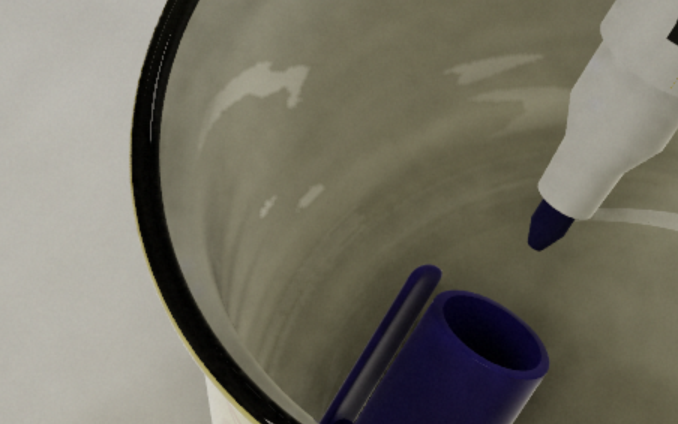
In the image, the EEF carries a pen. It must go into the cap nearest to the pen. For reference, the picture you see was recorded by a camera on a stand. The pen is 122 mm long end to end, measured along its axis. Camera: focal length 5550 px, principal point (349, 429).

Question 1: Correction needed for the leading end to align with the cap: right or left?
Right

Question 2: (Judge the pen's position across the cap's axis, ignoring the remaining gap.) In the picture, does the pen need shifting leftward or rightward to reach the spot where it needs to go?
It needs shifting rightward.

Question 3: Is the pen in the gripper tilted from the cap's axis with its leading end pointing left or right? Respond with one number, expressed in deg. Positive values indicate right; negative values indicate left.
0

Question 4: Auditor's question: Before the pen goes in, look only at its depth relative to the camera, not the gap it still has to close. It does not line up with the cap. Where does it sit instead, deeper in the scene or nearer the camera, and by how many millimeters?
Nearer the camera, 2 mm

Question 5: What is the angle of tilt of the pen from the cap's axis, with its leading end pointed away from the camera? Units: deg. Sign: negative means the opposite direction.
0

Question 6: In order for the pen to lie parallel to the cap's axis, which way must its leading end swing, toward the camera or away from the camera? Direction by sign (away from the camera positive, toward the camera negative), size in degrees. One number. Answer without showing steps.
0

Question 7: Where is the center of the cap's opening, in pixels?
(492, 333)

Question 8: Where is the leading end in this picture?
(532, 248)

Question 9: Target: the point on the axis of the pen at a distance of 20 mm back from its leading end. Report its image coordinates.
(620, 115)

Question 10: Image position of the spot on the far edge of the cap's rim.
(506, 311)

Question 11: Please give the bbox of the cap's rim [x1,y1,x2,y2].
[443, 295, 541, 371]

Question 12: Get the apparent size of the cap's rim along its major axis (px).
112 px

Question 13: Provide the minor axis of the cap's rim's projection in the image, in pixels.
51 px

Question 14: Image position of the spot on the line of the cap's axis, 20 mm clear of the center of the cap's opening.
(577, 203)

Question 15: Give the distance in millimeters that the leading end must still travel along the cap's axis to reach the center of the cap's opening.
13 mm

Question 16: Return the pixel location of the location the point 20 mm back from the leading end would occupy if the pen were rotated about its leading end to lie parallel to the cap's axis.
(620, 116)

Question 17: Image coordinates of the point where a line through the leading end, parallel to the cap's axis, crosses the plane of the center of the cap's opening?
(476, 333)
